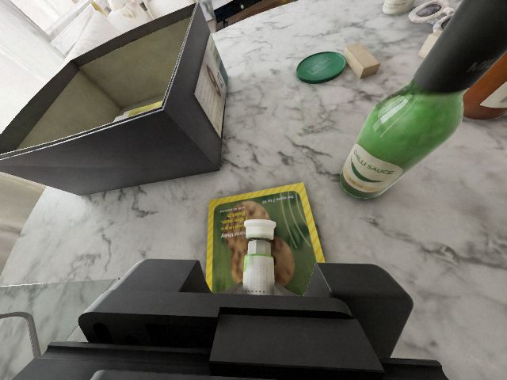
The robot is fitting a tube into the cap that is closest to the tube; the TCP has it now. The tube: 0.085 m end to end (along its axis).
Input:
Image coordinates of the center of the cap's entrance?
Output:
(259, 238)
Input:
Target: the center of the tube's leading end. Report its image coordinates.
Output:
(259, 243)
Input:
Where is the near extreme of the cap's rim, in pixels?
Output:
(259, 237)
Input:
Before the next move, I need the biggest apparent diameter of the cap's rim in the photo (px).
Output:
24 px
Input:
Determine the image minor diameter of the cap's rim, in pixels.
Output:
2 px
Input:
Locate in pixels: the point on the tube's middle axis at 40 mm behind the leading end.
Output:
(258, 288)
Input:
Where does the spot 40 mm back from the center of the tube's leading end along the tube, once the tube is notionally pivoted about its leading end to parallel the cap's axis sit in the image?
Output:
(257, 288)
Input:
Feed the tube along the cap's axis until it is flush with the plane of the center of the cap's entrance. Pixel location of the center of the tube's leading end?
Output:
(259, 239)
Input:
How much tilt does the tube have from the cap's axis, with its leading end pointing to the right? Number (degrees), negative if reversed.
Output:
-1
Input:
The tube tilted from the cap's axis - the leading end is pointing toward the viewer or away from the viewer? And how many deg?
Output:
Away, 16°
